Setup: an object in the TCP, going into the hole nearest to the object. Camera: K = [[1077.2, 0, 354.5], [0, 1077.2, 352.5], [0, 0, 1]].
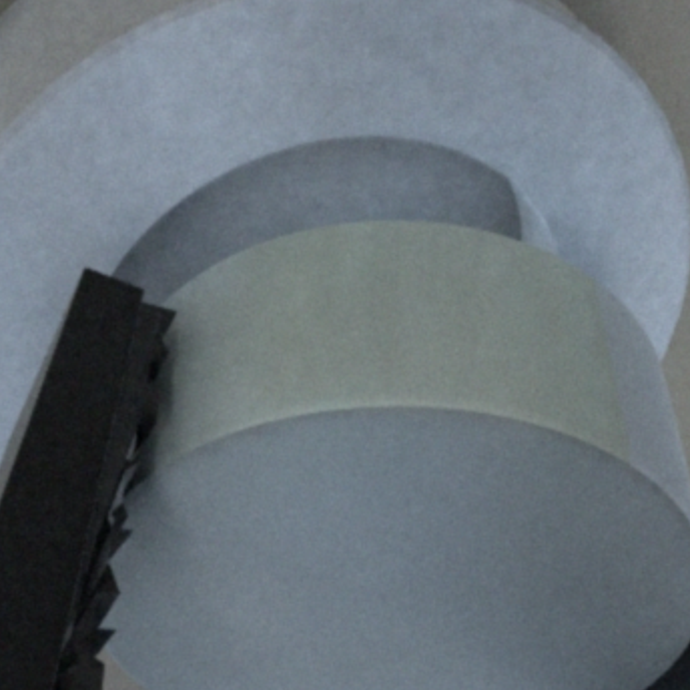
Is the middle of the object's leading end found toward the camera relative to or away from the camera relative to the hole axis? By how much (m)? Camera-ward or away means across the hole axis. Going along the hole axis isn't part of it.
toward, 0.003 m
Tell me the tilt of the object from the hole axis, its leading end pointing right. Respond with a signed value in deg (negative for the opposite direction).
17
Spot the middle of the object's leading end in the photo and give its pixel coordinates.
(389, 436)
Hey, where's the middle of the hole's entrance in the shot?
(335, 360)
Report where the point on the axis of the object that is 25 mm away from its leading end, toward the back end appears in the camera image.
(392, 604)
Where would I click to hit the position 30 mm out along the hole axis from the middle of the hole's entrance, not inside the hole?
(398, 511)
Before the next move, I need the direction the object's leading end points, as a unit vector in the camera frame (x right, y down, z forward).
[0.01, -0.69, 0.73]
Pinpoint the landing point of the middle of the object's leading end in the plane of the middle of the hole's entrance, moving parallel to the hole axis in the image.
(347, 340)
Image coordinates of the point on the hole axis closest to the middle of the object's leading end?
(376, 458)
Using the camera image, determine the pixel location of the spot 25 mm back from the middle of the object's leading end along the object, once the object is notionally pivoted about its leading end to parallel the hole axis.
(457, 588)
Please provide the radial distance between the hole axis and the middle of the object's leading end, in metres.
0.004 m
